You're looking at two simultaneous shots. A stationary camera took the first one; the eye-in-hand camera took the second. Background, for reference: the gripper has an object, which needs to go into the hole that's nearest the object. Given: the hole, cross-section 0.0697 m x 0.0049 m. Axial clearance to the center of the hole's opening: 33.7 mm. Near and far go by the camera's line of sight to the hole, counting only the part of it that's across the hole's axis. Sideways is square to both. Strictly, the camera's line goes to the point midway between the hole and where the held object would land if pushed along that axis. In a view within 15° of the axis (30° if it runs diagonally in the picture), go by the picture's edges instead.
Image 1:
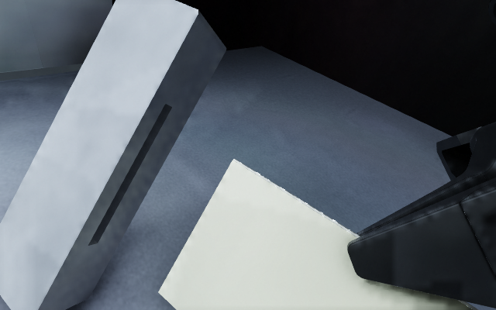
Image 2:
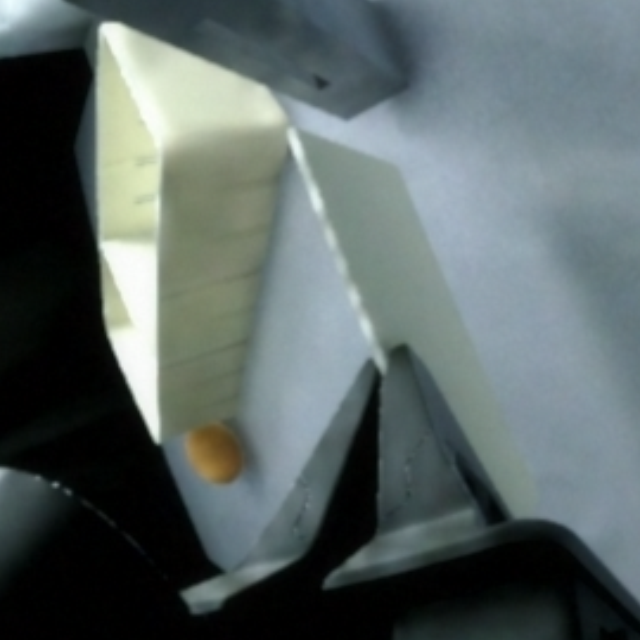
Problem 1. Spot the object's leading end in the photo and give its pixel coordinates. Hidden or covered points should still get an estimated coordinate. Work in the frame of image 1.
[196, 225]
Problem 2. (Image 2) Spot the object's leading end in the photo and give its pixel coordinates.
[350, 149]
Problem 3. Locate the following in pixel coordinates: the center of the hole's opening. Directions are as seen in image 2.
[271, 59]
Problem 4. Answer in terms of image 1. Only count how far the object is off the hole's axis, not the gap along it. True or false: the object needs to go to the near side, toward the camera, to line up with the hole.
True
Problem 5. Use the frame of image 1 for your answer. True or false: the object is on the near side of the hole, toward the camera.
False
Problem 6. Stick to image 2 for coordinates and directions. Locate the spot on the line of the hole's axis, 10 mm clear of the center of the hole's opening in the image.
[282, 89]
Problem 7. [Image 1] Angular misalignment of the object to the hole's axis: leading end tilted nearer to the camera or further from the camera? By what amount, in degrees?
1 degree further
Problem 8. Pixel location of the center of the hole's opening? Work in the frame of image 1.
[130, 176]
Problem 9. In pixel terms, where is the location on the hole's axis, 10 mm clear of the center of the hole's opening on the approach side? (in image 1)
[146, 188]
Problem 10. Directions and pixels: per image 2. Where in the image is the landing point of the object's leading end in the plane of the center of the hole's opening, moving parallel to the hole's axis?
[308, 45]
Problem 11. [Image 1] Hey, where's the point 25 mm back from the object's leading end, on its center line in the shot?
[242, 262]
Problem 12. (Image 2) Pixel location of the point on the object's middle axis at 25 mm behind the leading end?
[384, 235]
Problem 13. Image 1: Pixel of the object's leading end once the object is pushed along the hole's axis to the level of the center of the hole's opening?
[142, 184]
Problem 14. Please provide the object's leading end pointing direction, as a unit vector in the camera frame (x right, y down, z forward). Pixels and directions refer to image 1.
[-0.81, -0.49, 0.32]
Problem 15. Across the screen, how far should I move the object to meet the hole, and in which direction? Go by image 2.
11 mm to the left
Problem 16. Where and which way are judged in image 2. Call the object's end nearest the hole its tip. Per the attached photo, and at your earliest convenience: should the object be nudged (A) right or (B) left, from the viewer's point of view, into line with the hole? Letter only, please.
B
